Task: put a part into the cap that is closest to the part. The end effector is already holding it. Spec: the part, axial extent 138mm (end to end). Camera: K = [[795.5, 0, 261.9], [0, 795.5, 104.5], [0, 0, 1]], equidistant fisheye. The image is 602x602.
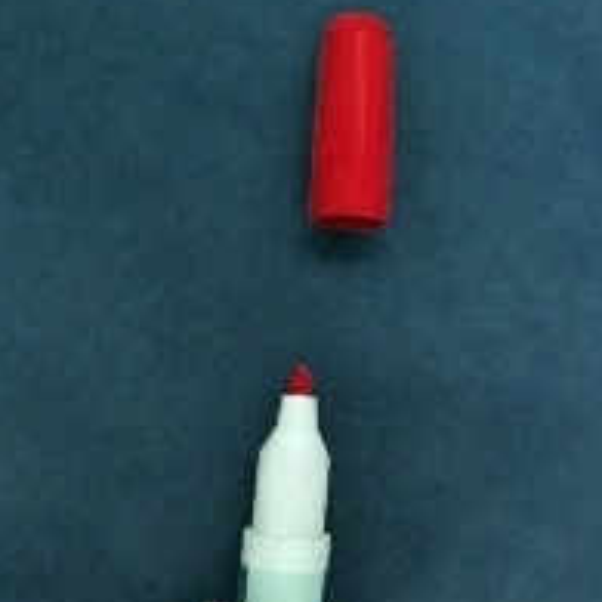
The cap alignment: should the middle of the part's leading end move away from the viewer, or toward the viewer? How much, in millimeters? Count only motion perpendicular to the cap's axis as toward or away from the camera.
Can't tell exactly from this view: somewhere between 1.0 mm toward and 13.0 mm away. I'd look again from closer, or from another side.
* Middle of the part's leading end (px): [302, 364]
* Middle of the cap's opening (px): [348, 222]
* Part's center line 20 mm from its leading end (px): [293, 462]
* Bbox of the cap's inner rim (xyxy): [314, 215, 382, 229]
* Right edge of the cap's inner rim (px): [382, 224]
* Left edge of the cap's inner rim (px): [314, 220]
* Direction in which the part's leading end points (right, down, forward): [0.09, -0.93, 0.37]
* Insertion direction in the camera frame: [0.08, -0.94, 0.33]
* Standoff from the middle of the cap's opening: 30.2 mm
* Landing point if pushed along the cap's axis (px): [312, 218]
